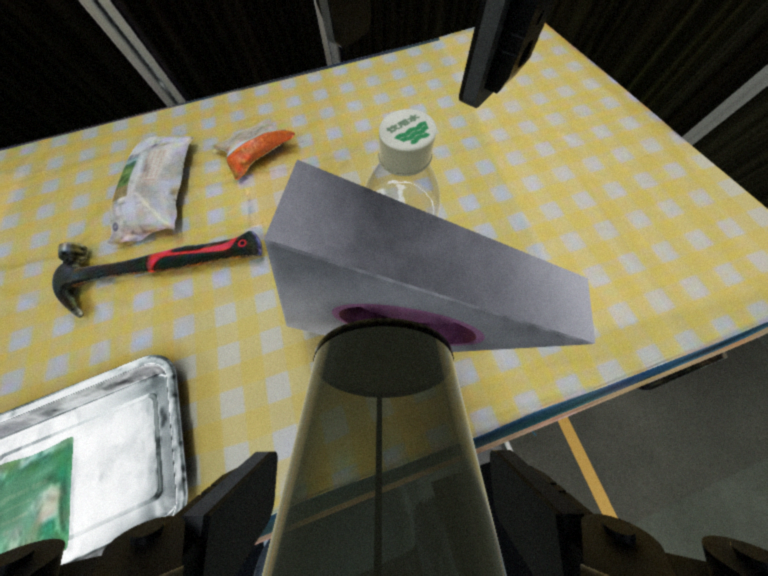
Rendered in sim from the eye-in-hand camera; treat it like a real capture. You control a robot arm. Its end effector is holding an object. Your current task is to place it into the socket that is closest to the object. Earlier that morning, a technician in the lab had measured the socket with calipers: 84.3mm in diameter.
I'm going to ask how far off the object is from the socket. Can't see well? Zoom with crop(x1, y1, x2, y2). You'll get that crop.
crop(210, 226, 560, 576)
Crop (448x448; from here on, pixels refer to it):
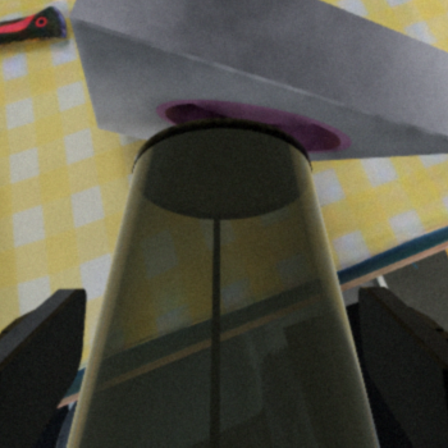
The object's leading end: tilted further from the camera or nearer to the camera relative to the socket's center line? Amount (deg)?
further, 27 degrees
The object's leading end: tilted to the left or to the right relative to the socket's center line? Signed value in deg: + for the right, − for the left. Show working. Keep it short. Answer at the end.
Leading end at (222, 173)
50 mm back along its center line: (222, 299)
If it were straight, that would be at (200, 295)
The difference has a component of 22.8 px to the right
At about 2.59 px/mm, that's 22.8 / 2.59 = 8.8 mm
Its rear end leans asin(8.8 / 50) = 10° that way, so its leading end points to the left
Answer: -10
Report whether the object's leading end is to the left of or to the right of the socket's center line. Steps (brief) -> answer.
Leading end at (222, 173), socket at (249, 131)
Gap along the axis ≈ 21.6 mm
Pushed straight in, it lands at (230, 128)
Its miss has a component of 19.3 px to the left
Scale that way ≈ 2.02 px/mm
Offset = 19.3 / 2.02 = 9.6 mm
Answer: left
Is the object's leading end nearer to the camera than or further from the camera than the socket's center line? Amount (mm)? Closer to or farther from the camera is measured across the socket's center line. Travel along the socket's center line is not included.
Hard to tell from this view: somewhere between 9.0 mm nearer and 4.0 mm further. A closer look or another angle would help.
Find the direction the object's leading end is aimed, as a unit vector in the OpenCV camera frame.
[0.00, -0.68, 0.73]
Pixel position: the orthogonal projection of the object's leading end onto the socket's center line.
(242, 176)
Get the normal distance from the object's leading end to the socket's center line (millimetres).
9.7 mm
